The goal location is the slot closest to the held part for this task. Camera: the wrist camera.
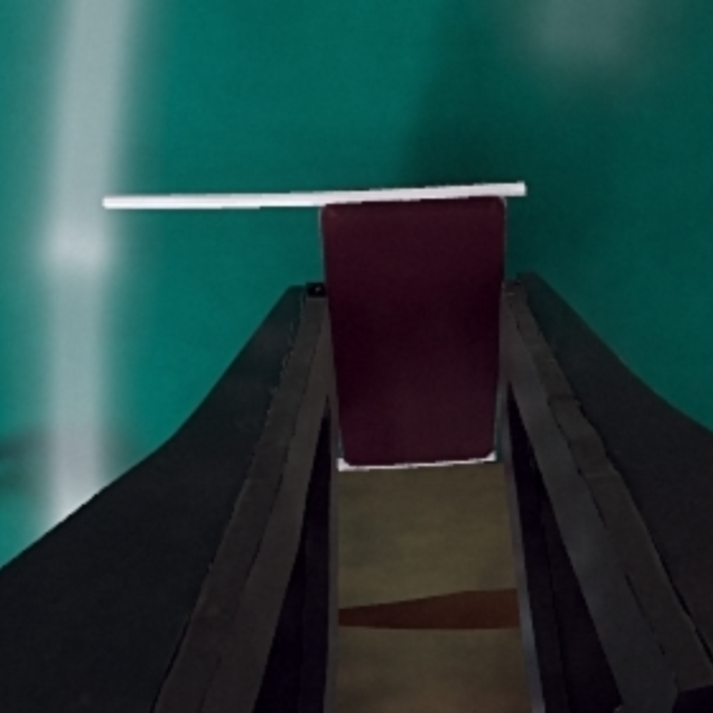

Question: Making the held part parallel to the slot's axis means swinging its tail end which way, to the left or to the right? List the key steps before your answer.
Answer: Leading end at [337, 467]
30 mm back along its center line: [320, 292]
If it were straight, that would be at [335, 293]
The difference has a component of 15.4 px to the left
At about 8.05 px/mm, that's 15.4 / 8.05 = 1.9 mm
Its tail end leans asin(1.9 / 30) = 4° that way, so its leading end points to the right
=> Right
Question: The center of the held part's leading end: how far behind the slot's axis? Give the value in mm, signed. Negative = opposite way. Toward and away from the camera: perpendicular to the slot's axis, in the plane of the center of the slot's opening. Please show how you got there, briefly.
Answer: Leading end at [337, 467], slot at [458, 610]
Gap along the axis ≈ 27.5 mm
Pushed straight in, it lands at [340, 581]
Its miss has a component of 23.5 px away from the viewer
Scale that way ≈ 4.63 px/mm
Offset = 23.5 / 4.63 = 5.1 mm
=> 5.1
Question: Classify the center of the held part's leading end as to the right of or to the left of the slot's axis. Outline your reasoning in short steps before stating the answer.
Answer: Leading end at [337, 467], slot at [458, 610]
Gap along the axis ≈ 27.5 mm
Pushed straight in, it lands at [340, 581]
Its miss has a component of 120.2 px to the left
Scale that way ≈ 6.32 px/mm
Offset = 120.2 / 6.32 = 19.0 mm
=> Left
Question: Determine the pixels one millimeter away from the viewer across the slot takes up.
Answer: 4.7
